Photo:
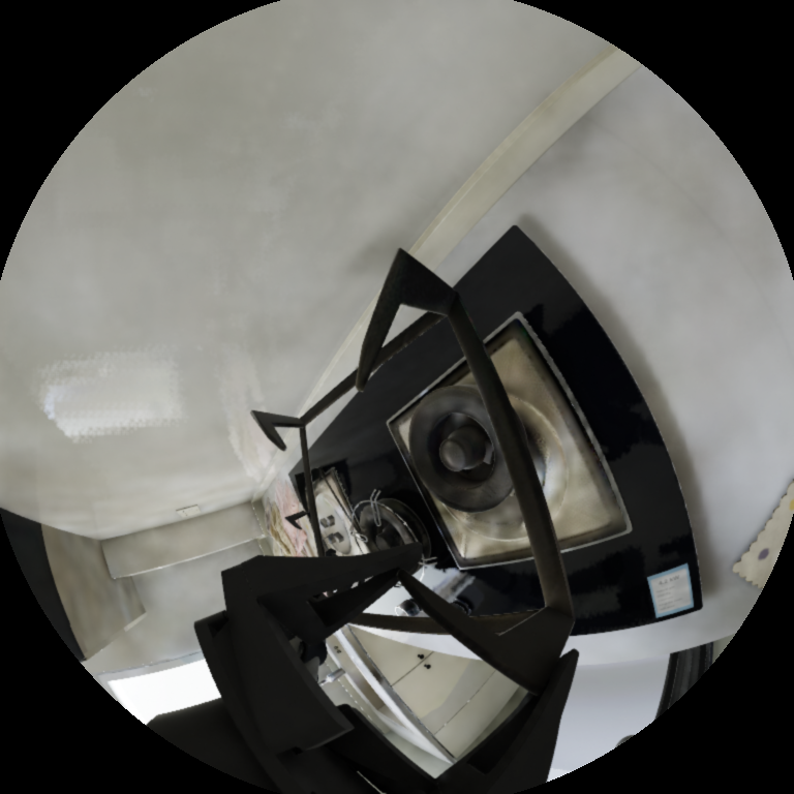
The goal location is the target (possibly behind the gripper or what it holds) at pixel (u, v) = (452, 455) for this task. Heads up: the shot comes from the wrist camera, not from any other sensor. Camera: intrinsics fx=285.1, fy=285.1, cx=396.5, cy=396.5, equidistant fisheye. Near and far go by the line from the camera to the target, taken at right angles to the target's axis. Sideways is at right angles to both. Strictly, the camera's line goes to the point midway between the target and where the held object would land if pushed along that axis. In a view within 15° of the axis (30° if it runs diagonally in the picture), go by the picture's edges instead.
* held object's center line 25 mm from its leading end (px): (357, 495)
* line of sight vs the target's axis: 40.5°
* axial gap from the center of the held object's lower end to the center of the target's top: 80.8 mm
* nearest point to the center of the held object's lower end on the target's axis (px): (386, 488)
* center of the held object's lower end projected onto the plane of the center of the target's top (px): (448, 460)
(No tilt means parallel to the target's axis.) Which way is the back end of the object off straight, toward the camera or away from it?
Toward the camera, by 12.1°.
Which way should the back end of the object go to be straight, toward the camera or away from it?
Away from the camera, by 12.1°.
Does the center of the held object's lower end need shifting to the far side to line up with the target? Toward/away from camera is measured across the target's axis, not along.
no
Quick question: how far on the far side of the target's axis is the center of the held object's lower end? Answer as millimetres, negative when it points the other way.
6.4
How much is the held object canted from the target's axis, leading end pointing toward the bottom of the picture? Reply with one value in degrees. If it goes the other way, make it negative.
15.0
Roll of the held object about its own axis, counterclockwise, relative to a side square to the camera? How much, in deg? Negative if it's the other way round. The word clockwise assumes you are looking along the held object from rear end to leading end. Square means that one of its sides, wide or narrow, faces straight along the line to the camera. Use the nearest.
10.8
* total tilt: 19.2°
